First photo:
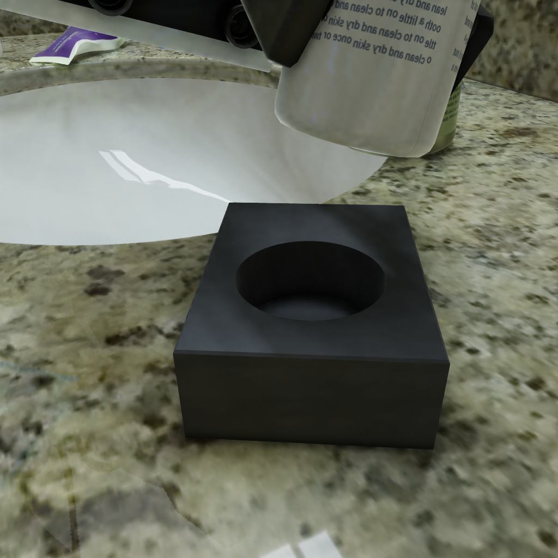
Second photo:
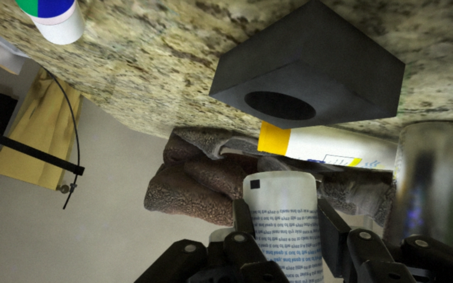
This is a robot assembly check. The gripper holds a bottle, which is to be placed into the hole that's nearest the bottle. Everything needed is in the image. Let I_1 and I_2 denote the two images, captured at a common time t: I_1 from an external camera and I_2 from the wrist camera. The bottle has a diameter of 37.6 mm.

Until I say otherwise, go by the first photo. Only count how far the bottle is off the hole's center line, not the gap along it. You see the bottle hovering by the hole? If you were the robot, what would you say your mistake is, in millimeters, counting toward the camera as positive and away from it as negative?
-3 mm

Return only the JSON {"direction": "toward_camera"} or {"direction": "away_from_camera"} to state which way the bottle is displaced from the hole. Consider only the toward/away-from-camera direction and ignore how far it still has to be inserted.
{"direction": "away_from_camera"}

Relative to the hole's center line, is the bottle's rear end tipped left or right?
Right

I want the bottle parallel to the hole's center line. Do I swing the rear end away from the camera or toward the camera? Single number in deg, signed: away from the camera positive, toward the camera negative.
-11

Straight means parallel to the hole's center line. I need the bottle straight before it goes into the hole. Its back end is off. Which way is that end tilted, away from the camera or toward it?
Away from the camera.

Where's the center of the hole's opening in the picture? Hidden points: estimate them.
(310, 276)

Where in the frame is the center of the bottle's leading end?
(349, 139)

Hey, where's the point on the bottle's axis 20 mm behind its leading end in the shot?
(373, 48)

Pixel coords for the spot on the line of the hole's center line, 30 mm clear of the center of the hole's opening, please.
(312, 167)

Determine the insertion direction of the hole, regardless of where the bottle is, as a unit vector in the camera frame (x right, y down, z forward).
[0.01, 0.85, 0.53]

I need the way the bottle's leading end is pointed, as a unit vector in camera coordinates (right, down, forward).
[-0.22, 0.91, 0.36]

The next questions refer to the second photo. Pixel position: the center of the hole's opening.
(279, 106)

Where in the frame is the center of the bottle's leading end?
(278, 175)

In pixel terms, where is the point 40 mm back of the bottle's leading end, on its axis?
(282, 255)

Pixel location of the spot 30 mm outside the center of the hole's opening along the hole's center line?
(265, 159)

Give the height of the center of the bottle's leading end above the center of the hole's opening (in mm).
36 mm

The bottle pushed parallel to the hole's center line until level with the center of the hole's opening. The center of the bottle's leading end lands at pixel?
(293, 112)

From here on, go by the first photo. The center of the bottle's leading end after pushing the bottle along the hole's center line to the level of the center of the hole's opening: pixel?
(342, 272)

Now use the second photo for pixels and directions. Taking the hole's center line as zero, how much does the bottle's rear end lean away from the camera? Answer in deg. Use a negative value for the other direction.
-1

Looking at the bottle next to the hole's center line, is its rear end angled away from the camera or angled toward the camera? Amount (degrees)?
Toward, 1°
